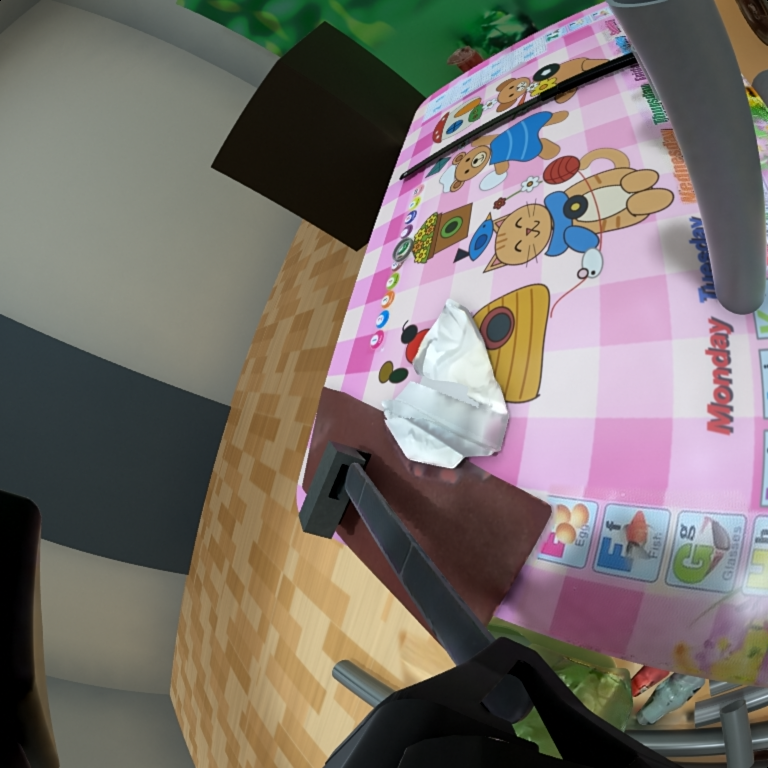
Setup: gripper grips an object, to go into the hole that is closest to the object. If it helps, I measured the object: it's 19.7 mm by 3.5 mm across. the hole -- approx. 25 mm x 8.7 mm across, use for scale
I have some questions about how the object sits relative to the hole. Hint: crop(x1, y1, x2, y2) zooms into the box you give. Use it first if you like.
crop(270, 400, 400, 530)
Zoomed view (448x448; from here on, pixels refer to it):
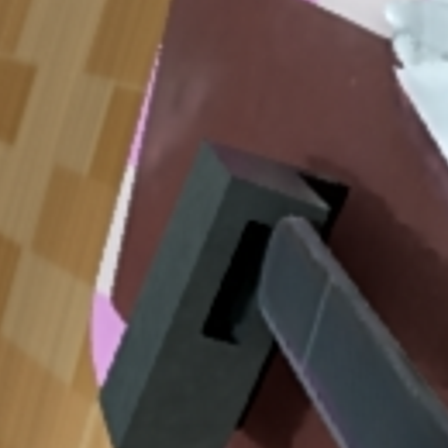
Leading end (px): [274, 250]
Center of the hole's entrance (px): [244, 284]
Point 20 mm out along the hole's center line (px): [269, 324]
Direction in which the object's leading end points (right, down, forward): [-0.34, -0.20, 0.92]
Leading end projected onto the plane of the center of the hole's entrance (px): [273, 248]
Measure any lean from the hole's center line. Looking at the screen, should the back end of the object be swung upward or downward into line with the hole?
upward
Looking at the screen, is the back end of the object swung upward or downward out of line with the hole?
downward
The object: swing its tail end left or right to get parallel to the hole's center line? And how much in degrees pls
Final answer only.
Left, 1°
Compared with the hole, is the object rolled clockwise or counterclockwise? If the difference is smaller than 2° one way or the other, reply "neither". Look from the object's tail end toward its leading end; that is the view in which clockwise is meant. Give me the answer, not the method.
Counterclockwise
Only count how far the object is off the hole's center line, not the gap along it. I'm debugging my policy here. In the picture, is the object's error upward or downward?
Upward
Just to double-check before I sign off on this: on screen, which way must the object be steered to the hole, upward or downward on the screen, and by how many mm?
Downward, 7 mm
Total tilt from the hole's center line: 5°
